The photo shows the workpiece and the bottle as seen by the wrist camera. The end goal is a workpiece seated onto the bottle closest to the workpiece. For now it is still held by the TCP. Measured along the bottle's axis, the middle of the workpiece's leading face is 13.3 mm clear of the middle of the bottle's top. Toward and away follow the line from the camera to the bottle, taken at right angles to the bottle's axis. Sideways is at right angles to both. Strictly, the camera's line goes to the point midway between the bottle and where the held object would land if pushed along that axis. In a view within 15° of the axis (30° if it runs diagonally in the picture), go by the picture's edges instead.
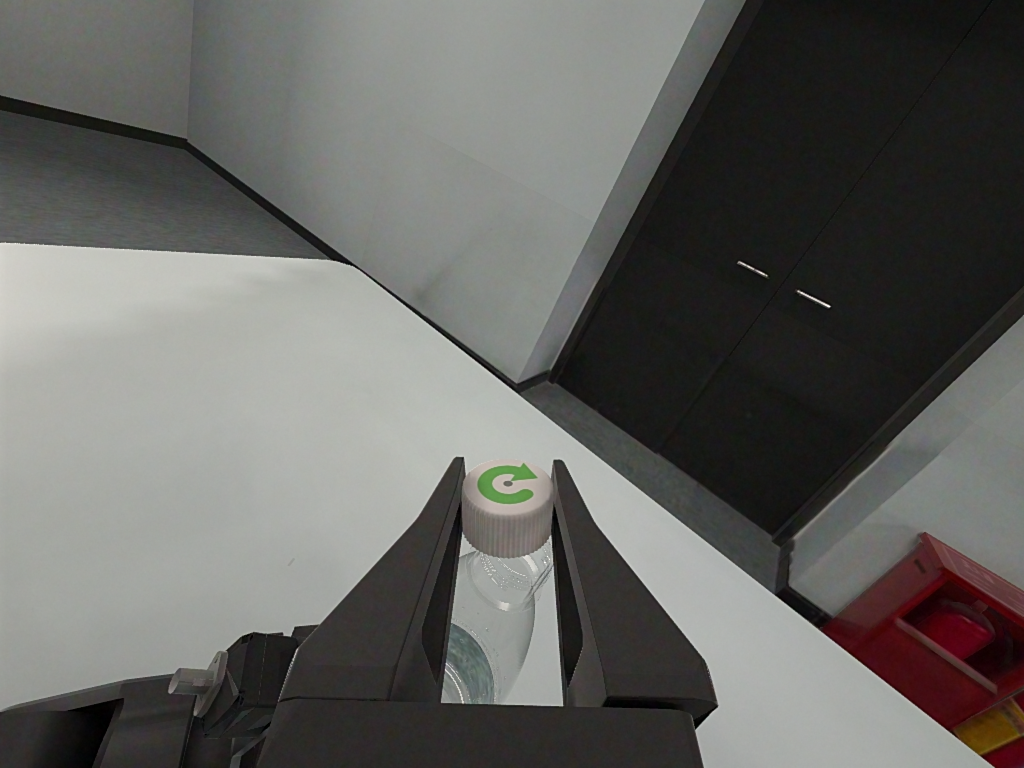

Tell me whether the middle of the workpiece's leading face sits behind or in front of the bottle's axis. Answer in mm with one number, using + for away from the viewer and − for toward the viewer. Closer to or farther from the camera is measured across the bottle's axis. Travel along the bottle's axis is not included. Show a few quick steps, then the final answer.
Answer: Lower end at (506, 523), bottle at (521, 545)
Gap along the axis ≈ 13.3 mm
Pushed straight on, it lands at (492, 547)
Its miss has a component of 18.3 px toward the viewer
Scale that way ≈ 2.01 px/mm
Offset = 18.3 / 2.01 = 9.1 mm
So: -9.1
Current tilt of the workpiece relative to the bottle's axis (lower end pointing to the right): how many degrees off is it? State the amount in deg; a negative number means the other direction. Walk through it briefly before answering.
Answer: Lower end at (506, 523)
10 mm back along its center line: (507, 500)
If it were straight, that would be at (518, 503)
The difference has a component of 10.8 px to the left
At about 2.99 px/mm, that's 10.8 / 2.99 = 3.6 mm
Its back end leans asin(3.6 / 10) = 21° that way, so its lower end points to the right
So: +21
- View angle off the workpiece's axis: 47 degrees
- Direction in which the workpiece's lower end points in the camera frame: [-0.03, 0.91, 0.42]
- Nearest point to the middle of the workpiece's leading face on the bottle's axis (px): (536, 521)
